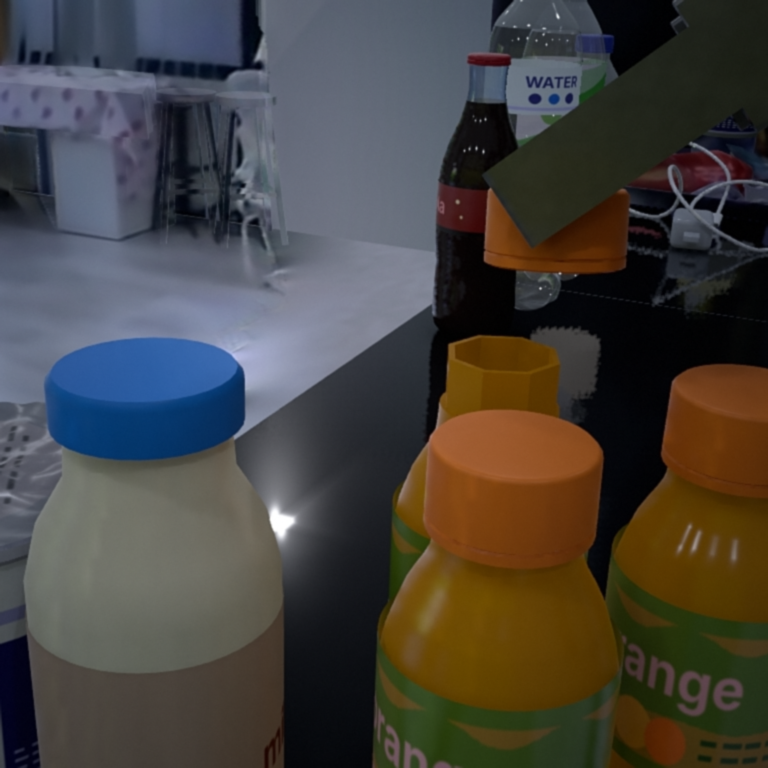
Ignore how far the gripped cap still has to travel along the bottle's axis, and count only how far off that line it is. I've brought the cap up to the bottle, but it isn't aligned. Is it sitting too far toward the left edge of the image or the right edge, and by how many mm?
The right edge, 9.9 mm

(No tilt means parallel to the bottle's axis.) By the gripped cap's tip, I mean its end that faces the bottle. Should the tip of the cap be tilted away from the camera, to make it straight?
Yes

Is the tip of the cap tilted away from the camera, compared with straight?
No

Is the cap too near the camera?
No

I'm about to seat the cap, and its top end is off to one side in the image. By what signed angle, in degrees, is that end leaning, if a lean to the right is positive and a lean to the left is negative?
-2°
